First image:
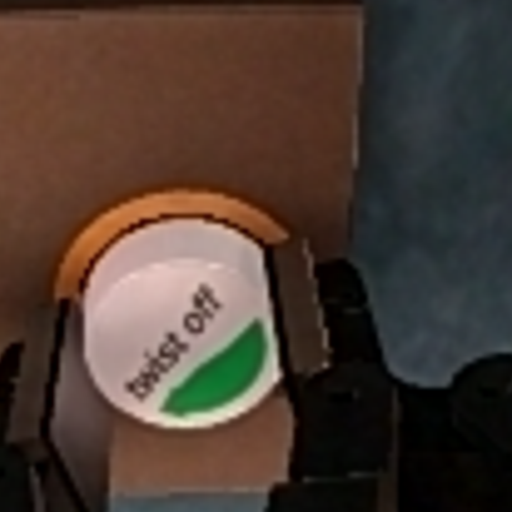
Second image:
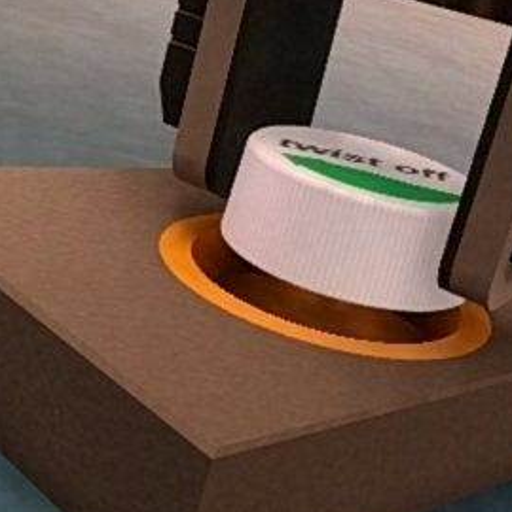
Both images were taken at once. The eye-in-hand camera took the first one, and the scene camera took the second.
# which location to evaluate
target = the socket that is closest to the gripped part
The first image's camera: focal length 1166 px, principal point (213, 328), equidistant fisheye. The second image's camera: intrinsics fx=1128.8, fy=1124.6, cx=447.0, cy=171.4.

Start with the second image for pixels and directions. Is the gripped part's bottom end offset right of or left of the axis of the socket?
Right
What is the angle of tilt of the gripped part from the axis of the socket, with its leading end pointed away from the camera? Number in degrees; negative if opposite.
0.1
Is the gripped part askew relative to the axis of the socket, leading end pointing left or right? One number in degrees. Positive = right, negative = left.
0.7
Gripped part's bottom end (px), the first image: (184, 306)
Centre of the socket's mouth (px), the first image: (183, 306)
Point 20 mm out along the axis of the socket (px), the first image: (186, 377)
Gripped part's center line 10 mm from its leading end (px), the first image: (185, 341)
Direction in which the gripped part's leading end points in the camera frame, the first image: [-0.03, -0.56, 0.83]
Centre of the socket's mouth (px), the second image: (329, 279)
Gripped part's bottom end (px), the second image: (347, 255)
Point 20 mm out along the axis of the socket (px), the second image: (373, 132)
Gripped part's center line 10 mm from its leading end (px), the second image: (368, 183)
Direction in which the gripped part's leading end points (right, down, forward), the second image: [-0.28, 0.93, 0.22]
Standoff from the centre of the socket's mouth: 3.2 mm
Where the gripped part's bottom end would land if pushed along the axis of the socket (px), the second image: (340, 278)
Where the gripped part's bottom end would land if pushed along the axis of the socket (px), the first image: (184, 296)
